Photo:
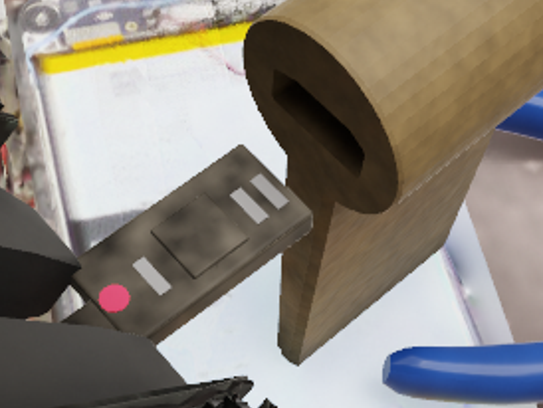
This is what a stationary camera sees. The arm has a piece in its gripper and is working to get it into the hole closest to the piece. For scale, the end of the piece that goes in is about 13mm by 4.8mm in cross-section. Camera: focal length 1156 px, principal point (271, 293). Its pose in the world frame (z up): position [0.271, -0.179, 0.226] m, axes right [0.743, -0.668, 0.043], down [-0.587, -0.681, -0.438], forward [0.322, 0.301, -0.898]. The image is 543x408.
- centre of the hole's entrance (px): (317, 120)
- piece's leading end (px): (277, 184)
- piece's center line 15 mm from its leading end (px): (177, 257)
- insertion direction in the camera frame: [0.74, -0.59, 0.32]
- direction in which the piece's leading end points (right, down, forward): [0.76, -0.58, 0.30]
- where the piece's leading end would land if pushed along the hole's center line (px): (331, 144)
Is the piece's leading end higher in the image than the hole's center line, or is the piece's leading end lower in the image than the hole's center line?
lower
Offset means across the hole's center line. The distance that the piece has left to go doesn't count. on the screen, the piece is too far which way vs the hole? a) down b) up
a
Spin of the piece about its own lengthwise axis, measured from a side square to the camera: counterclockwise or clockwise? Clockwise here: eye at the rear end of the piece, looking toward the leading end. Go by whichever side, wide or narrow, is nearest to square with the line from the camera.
counterclockwise
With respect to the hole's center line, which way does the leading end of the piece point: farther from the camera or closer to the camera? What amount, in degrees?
1 deg closer
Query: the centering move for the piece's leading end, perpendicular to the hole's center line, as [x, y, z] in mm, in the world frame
[0.0, 2.8, 1.7]
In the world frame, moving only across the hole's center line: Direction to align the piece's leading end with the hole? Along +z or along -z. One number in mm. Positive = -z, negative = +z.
-1.7
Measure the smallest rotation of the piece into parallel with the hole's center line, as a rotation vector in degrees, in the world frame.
[0, 1, 1]
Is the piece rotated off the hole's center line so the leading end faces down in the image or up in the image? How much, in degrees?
1 deg down
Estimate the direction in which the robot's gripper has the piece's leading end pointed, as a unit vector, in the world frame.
[1.00, -0.02, 0.01]
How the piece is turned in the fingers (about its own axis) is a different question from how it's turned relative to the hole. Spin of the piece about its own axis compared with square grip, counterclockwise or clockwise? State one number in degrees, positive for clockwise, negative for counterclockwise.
-2
